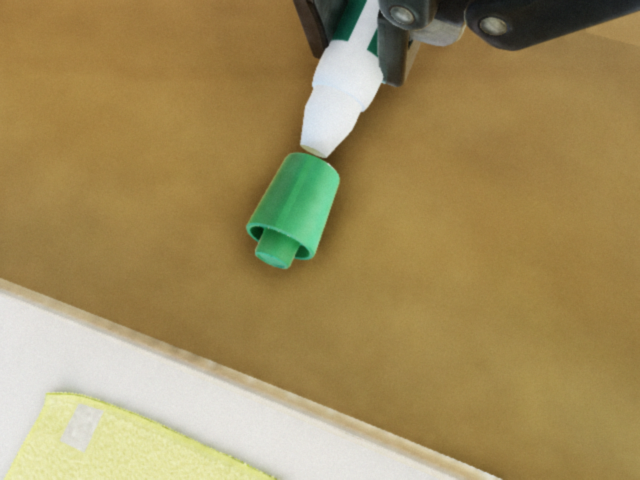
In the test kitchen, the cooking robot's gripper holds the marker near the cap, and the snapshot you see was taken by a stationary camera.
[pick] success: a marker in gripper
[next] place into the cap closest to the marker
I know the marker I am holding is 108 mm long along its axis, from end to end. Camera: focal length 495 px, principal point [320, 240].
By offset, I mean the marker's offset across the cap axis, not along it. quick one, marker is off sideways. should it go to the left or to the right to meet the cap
to the right

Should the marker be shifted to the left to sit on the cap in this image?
No

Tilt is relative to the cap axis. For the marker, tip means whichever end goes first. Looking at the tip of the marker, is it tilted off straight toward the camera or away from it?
Away
